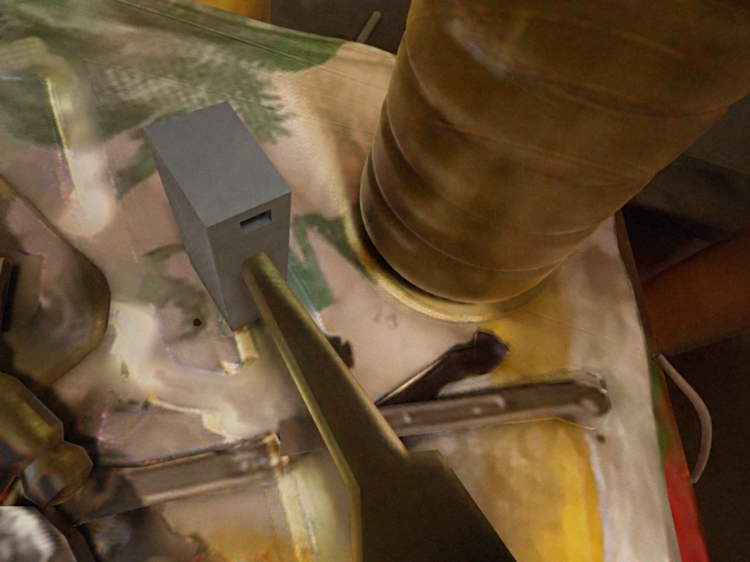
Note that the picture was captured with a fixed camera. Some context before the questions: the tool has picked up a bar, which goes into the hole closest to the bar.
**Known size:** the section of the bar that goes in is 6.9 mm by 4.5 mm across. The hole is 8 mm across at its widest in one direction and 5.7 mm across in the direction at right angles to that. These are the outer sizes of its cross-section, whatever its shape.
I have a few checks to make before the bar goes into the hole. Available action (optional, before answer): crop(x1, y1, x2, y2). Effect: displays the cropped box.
crop(130, 140, 400, 410)
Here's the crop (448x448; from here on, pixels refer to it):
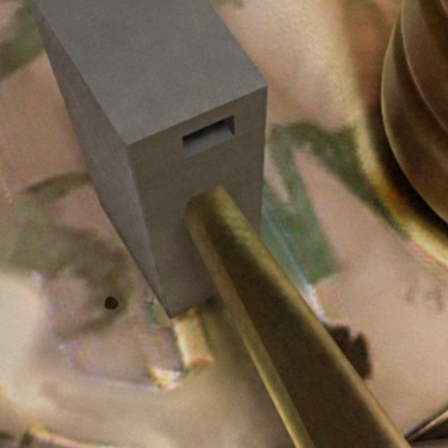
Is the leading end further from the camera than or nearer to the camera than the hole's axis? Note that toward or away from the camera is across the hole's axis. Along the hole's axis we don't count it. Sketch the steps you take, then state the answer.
Leading end at (201, 200), hole at (209, 136)
Gap along the axis ≈ 11.4 mm
Pushed straight in, it lands at (157, 133)
Its miss has a component of 29.6 px nearer to the camera
Scale that way ≈ 3.87 px/mm
Offset = 29.6 / 3.87 = 7.6 mm
Answer: Nearer
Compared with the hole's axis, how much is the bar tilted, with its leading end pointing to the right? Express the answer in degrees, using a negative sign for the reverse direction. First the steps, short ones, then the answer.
Leading end at (201, 200)
20 mm back along its center line: (281, 330)
If it were straight, that would be at (284, 328)
The difference has a component of 4.6 px to the left
At about 8.52 px/mm, that's 4.6 / 8.52 = 0.5 mm
Its tail end leans asin(0.5 / 20) = 1° that way, so its leading end points to the right
Answer: 1
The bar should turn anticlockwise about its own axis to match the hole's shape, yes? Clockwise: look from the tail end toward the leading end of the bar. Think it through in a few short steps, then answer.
Across its leading end, its midline runs from (183, 205) to (218, 195)
Matched to the hole, that would run from (183, 208) to (219, 192)
So it's rolled about 16° clockwise
Answer: Yes
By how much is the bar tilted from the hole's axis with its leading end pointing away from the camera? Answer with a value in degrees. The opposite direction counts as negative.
-1
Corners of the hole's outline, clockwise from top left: (181, 137), (234, 114), (234, 136), (184, 159)
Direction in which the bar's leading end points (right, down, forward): [-0.55, -0.79, 0.26]
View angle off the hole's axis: 60 degrees
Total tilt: 2 degrees
